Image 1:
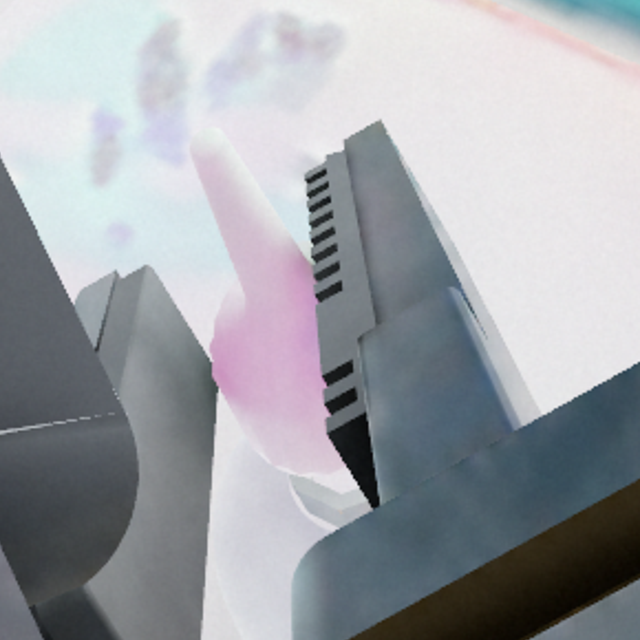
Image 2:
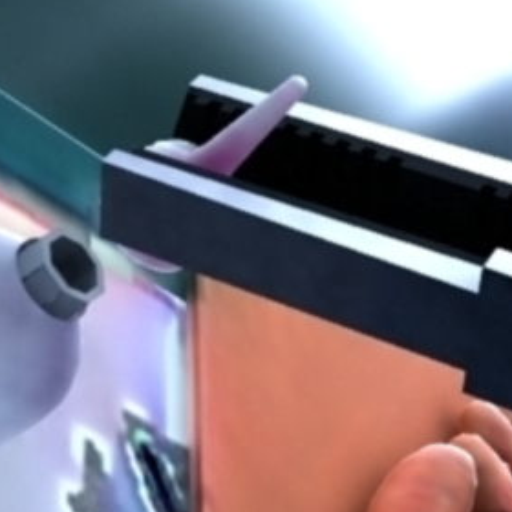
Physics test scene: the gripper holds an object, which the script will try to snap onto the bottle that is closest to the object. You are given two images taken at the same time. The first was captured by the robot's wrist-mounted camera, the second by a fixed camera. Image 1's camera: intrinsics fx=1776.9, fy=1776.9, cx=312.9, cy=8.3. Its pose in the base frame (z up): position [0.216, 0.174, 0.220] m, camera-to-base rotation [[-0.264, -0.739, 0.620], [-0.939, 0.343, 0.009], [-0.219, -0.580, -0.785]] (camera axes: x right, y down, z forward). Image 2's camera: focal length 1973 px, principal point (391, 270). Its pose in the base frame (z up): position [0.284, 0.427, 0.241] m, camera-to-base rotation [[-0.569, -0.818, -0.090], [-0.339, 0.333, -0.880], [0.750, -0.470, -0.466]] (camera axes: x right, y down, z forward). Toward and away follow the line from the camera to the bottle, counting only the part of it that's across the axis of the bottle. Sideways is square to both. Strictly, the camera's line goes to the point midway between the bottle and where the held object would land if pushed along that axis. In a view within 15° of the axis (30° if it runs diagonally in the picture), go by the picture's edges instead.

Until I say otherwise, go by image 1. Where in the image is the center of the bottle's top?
(347, 441)

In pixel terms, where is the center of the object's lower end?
(332, 390)

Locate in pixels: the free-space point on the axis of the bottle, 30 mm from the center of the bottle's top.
(267, 289)

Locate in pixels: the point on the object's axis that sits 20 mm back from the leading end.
(261, 258)

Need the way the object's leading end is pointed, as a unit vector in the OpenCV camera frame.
[0.28, 0.65, 0.70]

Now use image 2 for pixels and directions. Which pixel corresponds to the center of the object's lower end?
(144, 227)

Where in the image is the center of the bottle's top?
(73, 264)

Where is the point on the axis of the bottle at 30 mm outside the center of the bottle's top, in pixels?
(217, 164)

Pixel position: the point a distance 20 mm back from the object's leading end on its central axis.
(230, 146)

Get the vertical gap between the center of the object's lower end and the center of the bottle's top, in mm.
13.2 mm

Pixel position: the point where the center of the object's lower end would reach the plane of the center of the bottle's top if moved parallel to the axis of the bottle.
(83, 270)

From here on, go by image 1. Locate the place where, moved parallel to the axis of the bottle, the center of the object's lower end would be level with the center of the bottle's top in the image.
(363, 451)

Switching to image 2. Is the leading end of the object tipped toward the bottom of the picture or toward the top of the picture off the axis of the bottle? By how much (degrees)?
Down, 7°

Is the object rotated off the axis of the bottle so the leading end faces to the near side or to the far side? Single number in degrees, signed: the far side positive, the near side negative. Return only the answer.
2

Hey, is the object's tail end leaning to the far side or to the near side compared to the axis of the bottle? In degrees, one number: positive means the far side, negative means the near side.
-2

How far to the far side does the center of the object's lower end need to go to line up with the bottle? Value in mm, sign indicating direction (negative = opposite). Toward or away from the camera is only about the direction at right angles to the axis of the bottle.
-1.2

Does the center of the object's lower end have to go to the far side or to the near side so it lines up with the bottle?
Near side
